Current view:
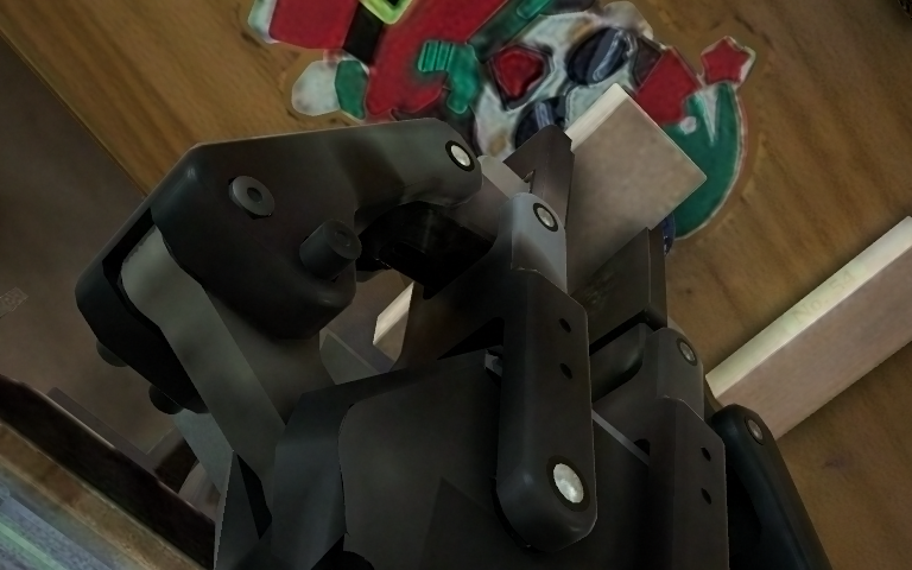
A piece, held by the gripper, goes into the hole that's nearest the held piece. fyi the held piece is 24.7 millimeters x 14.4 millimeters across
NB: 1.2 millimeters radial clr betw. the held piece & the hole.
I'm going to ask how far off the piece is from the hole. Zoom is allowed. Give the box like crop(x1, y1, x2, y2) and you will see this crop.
crop(210, 60, 720, 570)
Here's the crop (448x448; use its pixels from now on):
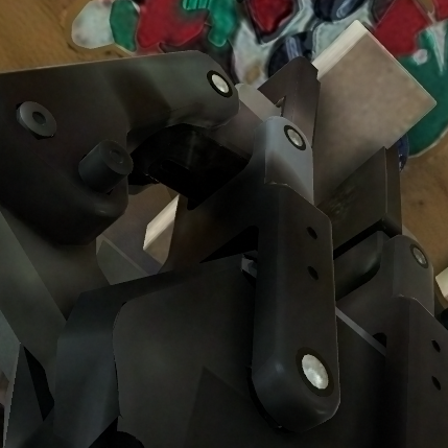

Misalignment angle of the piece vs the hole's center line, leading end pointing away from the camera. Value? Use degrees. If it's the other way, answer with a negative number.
-1.2

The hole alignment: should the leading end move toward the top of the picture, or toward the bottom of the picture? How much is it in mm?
Up, 4 mm

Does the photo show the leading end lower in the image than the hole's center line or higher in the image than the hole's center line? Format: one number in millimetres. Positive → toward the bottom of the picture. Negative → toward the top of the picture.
4

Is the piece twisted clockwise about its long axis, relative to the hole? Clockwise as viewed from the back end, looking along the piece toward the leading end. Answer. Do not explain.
No

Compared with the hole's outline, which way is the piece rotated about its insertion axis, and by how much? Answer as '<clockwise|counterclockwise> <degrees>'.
counterclockwise 2.5

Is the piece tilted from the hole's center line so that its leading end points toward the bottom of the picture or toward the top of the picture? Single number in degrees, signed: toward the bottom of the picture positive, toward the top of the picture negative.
0.9

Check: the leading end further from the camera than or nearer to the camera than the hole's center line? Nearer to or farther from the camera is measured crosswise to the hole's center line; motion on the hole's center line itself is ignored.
Further
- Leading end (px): (179, 266)
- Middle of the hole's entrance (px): (136, 287)
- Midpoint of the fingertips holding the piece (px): (319, 125)
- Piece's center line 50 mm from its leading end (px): (318, 135)
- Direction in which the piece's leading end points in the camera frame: [-0.69, 0.67, 0.28]
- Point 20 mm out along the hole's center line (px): (189, 238)
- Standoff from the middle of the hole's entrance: 11 mm
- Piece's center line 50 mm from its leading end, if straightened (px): (320, 138)
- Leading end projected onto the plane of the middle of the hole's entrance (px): (151, 291)
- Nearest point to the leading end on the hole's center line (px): (164, 261)
